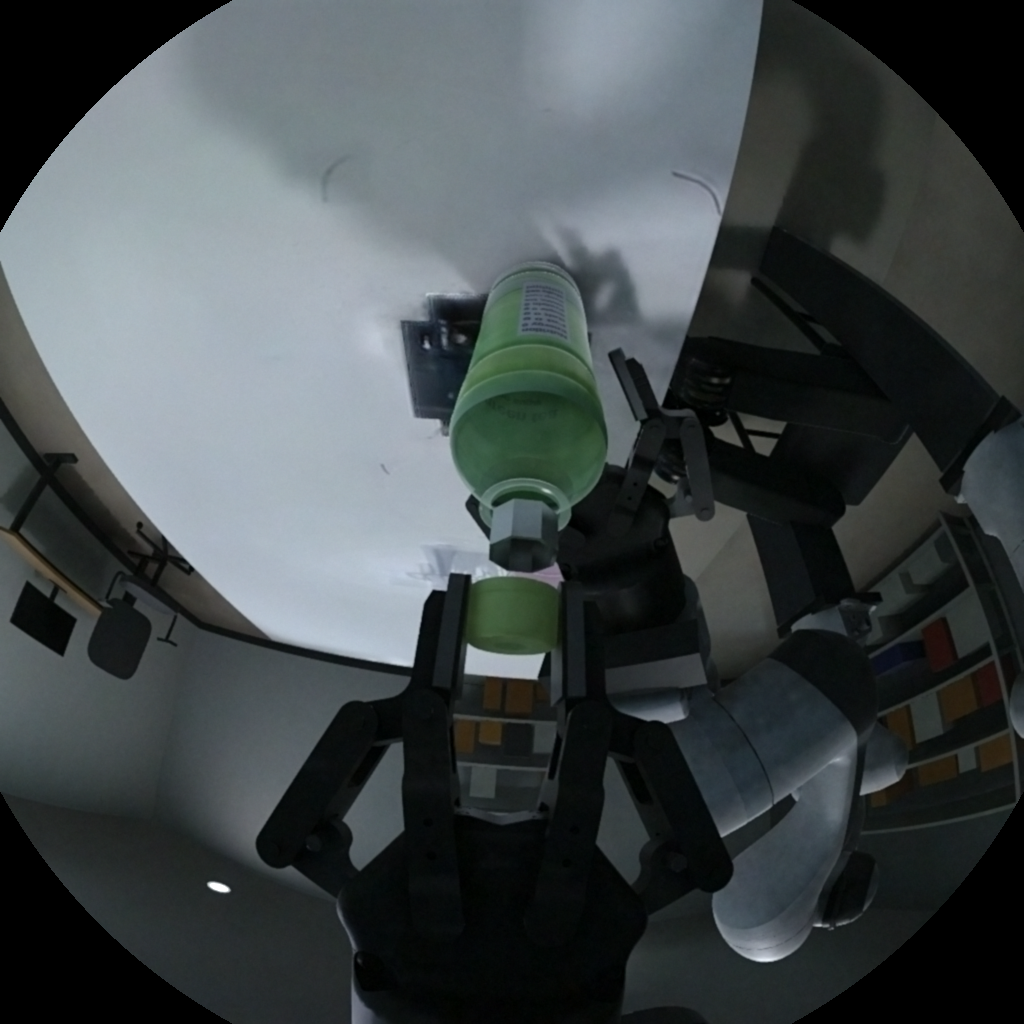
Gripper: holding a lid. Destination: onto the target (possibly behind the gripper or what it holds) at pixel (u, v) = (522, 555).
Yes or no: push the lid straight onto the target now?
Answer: No. Swing the lid's rear end 6° closer to the camera, pivoting on its leading end. Shift the lid 1.9 mm right and 6.0 mm closer to the camera. Then push it straight on.
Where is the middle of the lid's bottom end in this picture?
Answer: (514, 593)
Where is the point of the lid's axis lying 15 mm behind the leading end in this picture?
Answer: (511, 637)
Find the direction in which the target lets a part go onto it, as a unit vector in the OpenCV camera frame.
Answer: [0.07, -0.78, 0.62]
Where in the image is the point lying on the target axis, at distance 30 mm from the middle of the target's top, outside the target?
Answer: (517, 642)
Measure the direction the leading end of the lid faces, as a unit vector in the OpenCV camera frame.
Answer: [0.07, -0.85, 0.53]
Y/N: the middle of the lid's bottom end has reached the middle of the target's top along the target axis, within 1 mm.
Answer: No
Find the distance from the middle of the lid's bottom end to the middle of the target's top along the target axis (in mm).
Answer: 10.9 mm
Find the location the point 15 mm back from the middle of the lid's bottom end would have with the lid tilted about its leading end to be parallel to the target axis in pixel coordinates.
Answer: (511, 636)
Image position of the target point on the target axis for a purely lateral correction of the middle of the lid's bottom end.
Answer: (520, 585)
